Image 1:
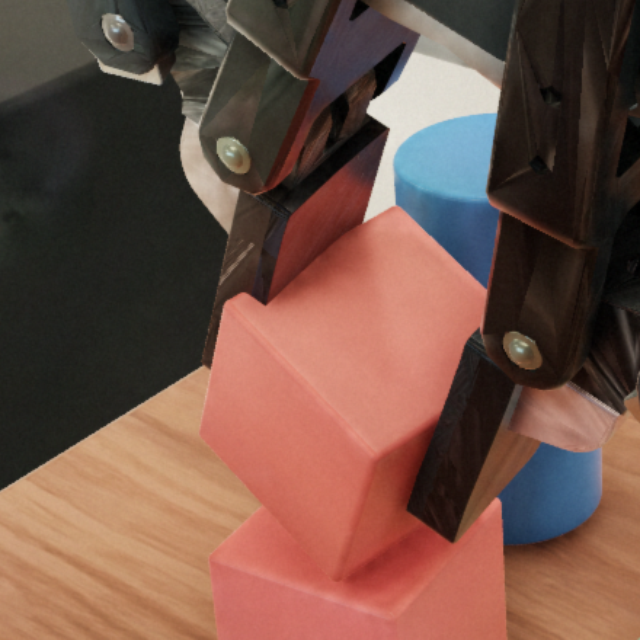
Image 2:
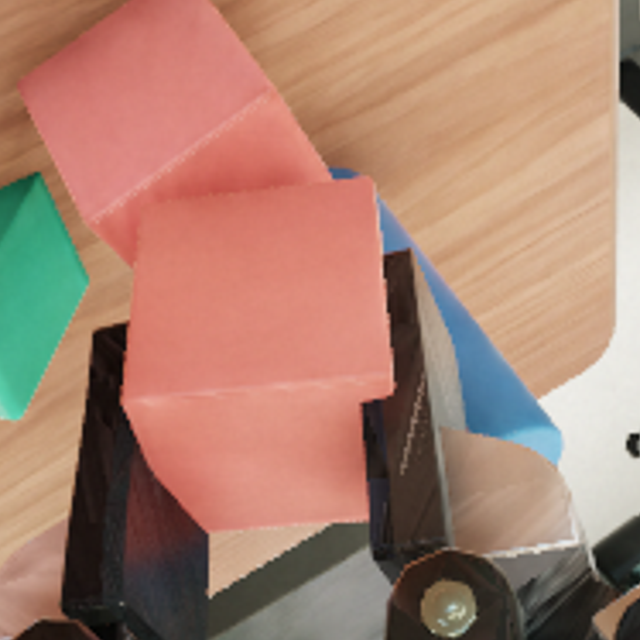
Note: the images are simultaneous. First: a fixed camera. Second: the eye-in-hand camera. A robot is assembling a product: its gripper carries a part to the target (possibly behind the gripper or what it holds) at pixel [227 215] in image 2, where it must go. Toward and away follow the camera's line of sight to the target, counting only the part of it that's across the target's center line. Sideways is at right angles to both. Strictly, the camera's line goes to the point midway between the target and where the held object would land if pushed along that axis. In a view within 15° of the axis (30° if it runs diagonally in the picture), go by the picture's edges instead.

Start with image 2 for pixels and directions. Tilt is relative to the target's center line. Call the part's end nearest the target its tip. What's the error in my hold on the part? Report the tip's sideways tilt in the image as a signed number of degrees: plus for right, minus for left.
24°

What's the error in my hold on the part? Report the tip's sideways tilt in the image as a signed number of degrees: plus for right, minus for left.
24°

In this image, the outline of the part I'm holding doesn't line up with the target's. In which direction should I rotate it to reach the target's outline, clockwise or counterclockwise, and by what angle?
Counterclockwise, 16°.

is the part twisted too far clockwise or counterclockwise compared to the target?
clockwise

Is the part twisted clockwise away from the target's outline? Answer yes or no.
Yes

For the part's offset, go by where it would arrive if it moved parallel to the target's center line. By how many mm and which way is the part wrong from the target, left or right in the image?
1.5 mm right

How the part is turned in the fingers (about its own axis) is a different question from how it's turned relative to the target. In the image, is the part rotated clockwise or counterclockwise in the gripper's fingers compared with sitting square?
clockwise

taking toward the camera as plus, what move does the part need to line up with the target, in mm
+1.3 mm

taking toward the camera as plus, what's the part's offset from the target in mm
-1.3 mm
